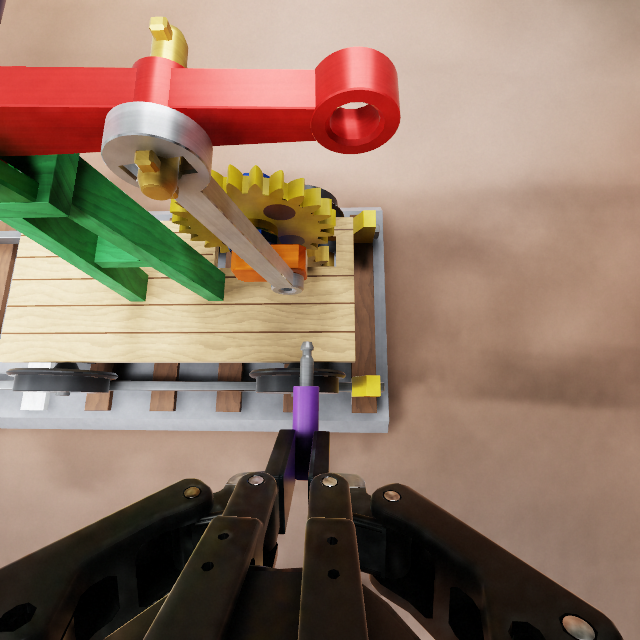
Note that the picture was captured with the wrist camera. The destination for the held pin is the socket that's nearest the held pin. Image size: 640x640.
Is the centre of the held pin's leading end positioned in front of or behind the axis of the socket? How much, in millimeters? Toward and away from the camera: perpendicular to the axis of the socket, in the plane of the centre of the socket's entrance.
behind, 1.9 mm
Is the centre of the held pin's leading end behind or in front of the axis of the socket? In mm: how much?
behind, 1.9 mm
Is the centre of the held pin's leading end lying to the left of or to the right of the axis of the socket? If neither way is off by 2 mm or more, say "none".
right
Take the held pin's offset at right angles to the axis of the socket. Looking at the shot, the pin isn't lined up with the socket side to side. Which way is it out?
Right
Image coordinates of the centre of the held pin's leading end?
[307, 341]
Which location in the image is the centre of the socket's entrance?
[287, 290]
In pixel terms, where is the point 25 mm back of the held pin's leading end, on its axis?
[306, 398]
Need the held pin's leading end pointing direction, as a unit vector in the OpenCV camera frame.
[0.01, -0.98, 0.19]
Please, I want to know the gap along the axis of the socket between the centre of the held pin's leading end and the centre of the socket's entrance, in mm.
23.3 mm
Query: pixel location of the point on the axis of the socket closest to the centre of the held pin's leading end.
[286, 341]
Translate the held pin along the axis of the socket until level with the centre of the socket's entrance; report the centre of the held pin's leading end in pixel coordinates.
[307, 292]
